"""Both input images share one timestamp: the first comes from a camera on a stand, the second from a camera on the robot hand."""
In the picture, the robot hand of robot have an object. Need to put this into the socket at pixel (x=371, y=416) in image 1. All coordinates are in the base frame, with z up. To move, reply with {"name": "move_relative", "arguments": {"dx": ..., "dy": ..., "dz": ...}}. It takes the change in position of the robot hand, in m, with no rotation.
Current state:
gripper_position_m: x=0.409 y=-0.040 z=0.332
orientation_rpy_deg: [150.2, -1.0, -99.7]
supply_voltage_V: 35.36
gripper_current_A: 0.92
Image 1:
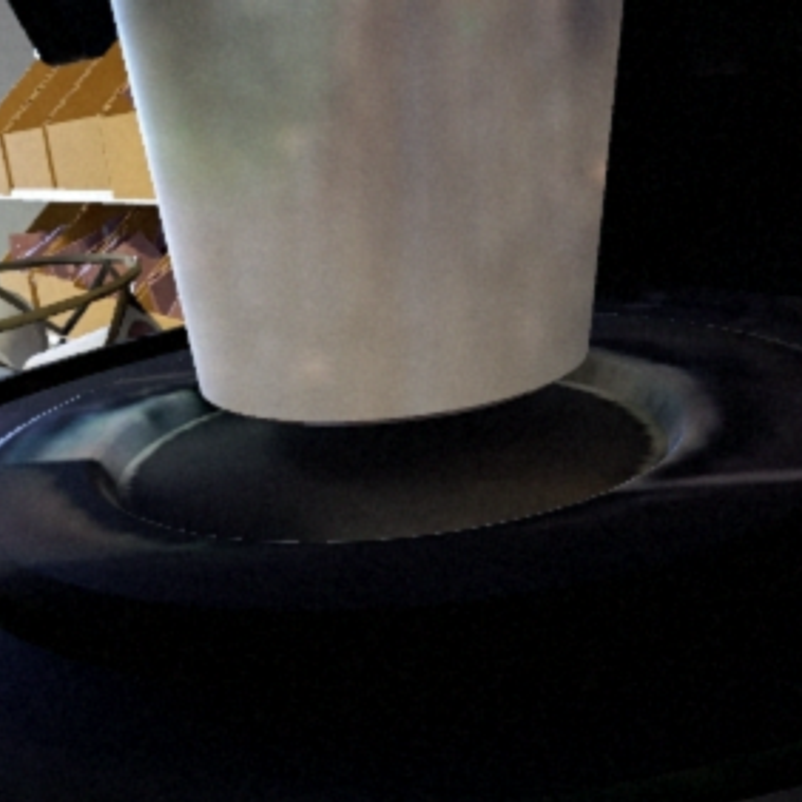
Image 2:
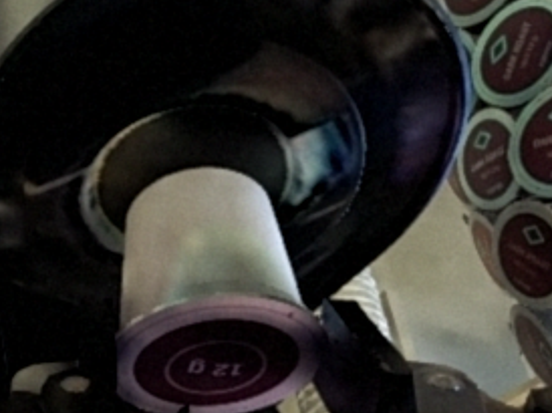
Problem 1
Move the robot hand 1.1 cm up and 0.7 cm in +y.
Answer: {"name": "move_relative", "arguments": {"dx": 0.000, "dy": 0.007, "dz": 0.011}}
